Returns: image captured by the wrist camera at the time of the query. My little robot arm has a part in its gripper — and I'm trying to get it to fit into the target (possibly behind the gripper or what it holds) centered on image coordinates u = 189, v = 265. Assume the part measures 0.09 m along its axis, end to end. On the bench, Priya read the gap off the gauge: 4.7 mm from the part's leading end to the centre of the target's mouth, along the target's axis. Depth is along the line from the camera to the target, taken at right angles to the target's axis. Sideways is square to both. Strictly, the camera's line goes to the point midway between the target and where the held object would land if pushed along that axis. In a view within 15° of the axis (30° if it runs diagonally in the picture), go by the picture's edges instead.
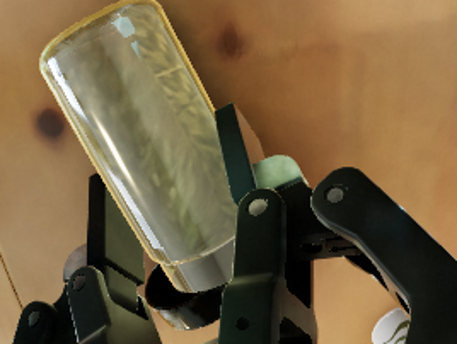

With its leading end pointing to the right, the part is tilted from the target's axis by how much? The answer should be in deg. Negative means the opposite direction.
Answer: -7
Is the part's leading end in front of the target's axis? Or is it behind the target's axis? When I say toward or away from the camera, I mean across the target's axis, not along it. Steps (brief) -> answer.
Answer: Leading end at (221, 255), target at (189, 265)
Gap along the axis ≈ 4.7 mm
Pushed straight in, it lands at (228, 264)
Its miss has a component of 23.4 px toward the viewer
Scale that way ≈ 1.36 px/mm
Offset = 23.4 / 1.36 = 17.2 mm
=> In front
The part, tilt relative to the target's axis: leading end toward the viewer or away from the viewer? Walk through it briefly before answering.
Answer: If it were straight, the part would be seen about 59° from end-on
It's seen about 65° from end-on
Its back end leans 65 - 59 = 6° away from the viewer, so its leading end points toward the viewer
=> Toward
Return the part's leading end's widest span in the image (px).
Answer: 113 px
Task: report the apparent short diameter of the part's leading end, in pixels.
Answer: 47 px
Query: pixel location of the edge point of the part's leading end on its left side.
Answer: (173, 285)
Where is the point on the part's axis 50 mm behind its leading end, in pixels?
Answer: (151, 131)
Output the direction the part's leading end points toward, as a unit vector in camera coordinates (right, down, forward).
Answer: [0.45, 0.85, 0.27]
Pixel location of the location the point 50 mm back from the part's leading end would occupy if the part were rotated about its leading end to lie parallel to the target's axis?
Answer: (136, 144)
